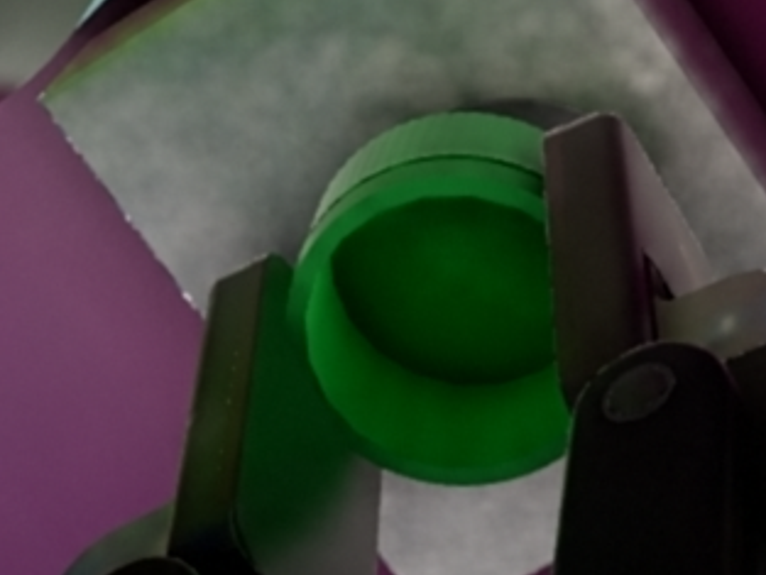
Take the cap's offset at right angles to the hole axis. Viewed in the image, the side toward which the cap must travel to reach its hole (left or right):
Right
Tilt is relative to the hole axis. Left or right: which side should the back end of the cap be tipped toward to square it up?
Left
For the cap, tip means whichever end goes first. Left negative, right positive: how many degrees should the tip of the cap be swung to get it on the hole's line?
3°
